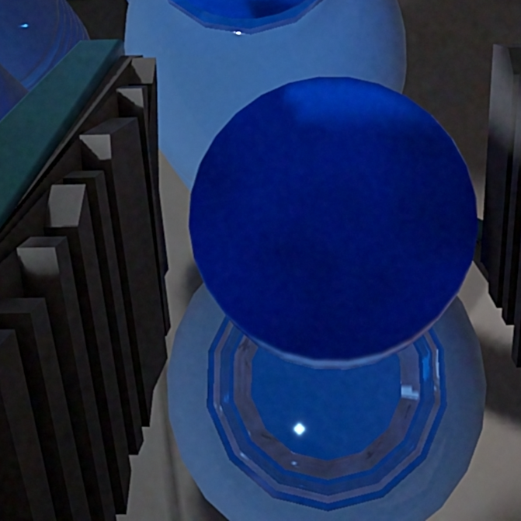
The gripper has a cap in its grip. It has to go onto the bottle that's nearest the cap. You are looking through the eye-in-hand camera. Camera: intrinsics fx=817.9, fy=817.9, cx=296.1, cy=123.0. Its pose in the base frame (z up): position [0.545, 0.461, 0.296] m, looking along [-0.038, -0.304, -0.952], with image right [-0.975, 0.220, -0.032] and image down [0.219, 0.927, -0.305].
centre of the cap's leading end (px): [331, 233]
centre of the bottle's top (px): [326, 376]
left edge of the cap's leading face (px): [201, 233]
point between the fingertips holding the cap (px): [327, 157]
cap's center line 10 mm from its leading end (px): [332, 215]
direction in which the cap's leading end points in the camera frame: [0.04, 0.31, 0.95]
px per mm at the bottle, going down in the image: 9.4
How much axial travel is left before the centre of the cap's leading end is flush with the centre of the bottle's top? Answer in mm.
Hard to tell from nearly end-on: probably 0 to 11 mm. A look from the side would settle it.
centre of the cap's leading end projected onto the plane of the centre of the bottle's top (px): [331, 240]
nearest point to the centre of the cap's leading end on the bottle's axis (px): [326, 375]
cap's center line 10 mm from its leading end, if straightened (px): [332, 215]
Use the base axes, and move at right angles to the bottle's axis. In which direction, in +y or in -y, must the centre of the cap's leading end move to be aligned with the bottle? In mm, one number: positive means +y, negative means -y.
14.6
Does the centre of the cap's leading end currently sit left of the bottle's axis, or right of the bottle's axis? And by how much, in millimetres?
right, 0.7 mm
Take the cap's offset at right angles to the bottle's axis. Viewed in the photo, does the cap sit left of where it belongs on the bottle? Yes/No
No
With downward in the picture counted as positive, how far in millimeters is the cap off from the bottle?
-15.2 mm
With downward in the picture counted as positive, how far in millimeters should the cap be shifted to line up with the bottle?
+15.2 mm
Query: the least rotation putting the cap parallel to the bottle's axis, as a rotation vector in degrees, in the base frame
[0, 0, 0]
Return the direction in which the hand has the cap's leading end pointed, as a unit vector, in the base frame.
[0.00, 0.00, -1.00]
